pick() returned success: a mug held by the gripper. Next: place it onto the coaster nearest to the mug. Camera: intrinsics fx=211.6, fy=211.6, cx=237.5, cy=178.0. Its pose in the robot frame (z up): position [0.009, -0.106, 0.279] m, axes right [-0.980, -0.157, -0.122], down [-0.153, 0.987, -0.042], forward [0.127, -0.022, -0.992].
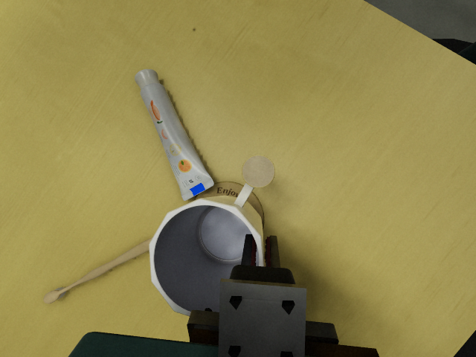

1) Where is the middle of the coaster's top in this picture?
x=226, y=219
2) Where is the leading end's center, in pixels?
x=228, y=230
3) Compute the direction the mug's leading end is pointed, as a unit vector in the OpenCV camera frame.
[0.11, 0.06, 0.99]
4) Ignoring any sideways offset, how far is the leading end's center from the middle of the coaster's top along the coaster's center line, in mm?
Unclear from nearly end-on: about 17 to 46 mm. A look from the side would help.
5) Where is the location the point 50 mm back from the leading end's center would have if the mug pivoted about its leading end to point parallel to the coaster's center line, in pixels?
x=219, y=241
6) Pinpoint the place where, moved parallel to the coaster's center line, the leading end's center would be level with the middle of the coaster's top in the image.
x=231, y=226
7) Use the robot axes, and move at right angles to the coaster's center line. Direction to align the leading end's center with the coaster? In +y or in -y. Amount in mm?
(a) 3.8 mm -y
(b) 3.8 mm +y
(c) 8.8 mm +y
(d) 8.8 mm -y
d
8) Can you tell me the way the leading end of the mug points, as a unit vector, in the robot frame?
[0.01, 0.02, -1.00]
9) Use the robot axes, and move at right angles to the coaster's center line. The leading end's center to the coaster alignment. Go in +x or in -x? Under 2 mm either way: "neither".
+x
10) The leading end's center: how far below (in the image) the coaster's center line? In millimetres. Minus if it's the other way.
10.0
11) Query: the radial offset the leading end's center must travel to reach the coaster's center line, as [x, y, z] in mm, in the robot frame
[8.4, -8.8, 0.0]
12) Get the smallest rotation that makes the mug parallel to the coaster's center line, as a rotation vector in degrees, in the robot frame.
[-1, 1, 0]
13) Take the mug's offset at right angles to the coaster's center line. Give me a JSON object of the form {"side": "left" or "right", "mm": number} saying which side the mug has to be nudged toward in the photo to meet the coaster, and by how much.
{"side": "left", "mm": 6.9}
